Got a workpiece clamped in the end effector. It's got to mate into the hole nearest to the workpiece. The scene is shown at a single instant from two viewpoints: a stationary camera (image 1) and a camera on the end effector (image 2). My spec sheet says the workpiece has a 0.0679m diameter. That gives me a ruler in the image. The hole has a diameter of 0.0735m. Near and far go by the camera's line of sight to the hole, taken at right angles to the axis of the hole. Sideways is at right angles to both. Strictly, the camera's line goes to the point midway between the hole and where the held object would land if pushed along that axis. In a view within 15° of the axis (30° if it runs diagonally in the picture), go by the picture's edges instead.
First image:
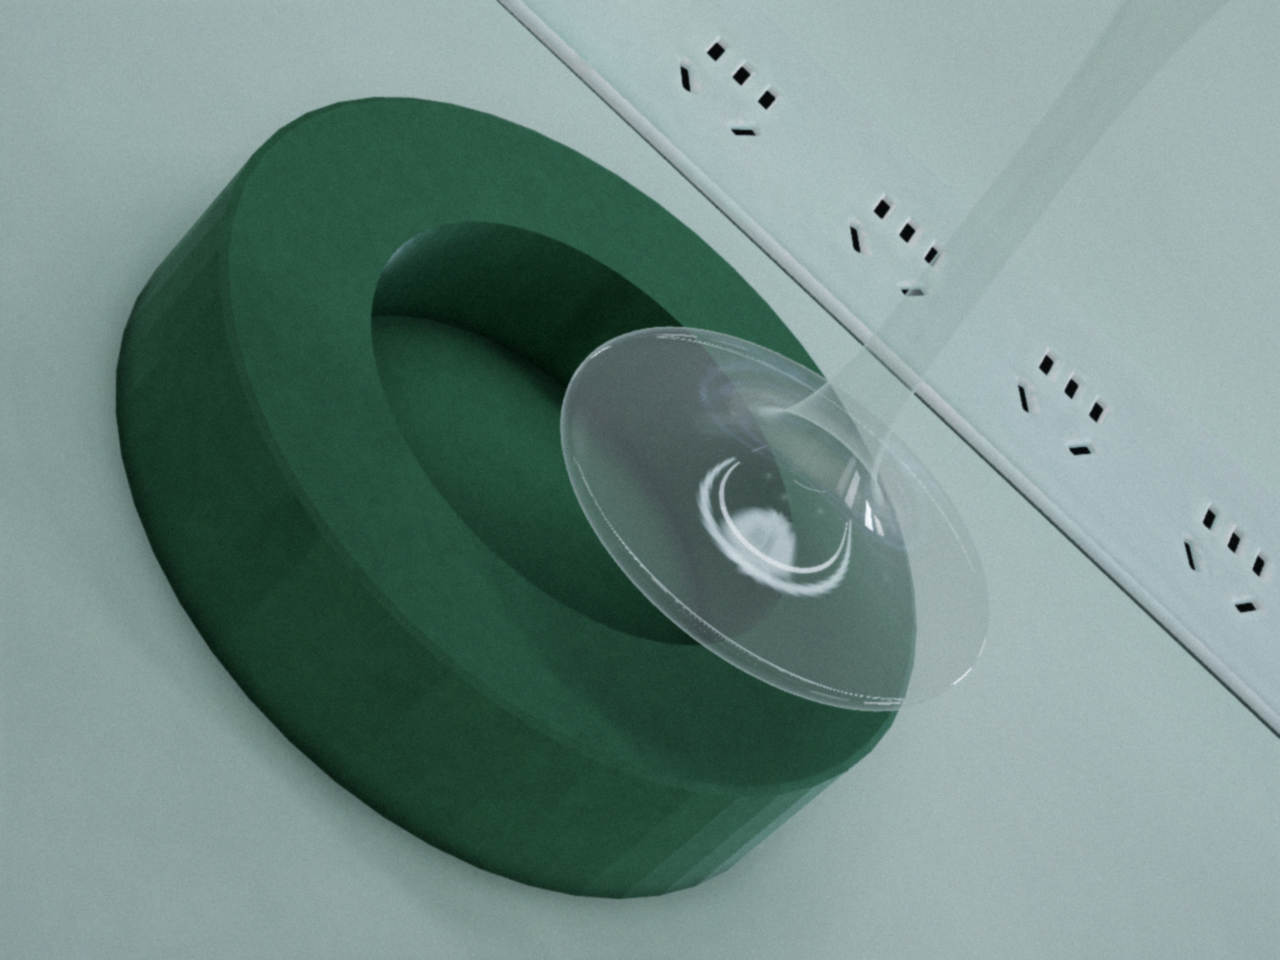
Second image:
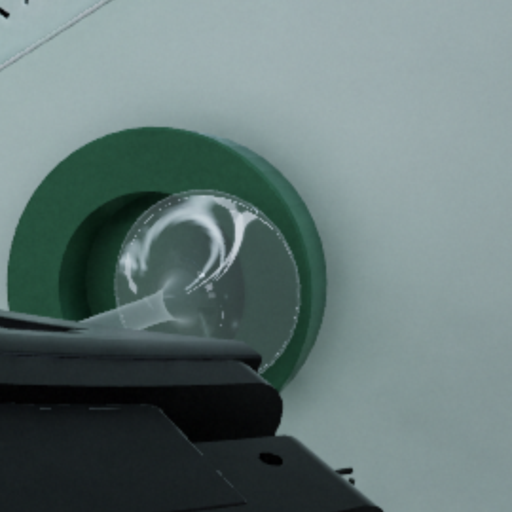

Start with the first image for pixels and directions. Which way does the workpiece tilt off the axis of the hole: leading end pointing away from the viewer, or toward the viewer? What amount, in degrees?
0.8° away
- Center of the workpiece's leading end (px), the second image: [205, 290]
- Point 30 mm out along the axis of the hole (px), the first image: [718, 298]
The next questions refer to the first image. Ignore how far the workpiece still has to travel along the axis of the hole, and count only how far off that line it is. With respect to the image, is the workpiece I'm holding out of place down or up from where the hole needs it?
down
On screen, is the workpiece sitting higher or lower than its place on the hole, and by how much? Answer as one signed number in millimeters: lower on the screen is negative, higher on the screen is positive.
-27.2 mm
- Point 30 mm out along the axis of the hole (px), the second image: [111, 301]
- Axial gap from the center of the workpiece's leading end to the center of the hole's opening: 15.7 mm
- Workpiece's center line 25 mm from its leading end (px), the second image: [169, 304]
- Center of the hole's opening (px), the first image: [589, 427]
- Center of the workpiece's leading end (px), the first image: [773, 520]
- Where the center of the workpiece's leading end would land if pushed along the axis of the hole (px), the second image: [220, 284]
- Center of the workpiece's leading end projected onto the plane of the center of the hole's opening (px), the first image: [704, 584]
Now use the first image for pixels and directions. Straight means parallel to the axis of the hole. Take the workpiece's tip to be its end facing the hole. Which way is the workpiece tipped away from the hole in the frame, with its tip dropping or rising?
dropping
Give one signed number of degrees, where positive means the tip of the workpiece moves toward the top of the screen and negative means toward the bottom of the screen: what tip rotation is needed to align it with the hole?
7.9
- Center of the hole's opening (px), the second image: [147, 291]
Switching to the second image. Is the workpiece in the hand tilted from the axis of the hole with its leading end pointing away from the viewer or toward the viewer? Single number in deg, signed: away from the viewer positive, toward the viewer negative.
-7.9
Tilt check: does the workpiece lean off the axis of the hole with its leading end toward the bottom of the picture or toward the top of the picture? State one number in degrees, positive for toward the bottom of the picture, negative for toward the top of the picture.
-0.8
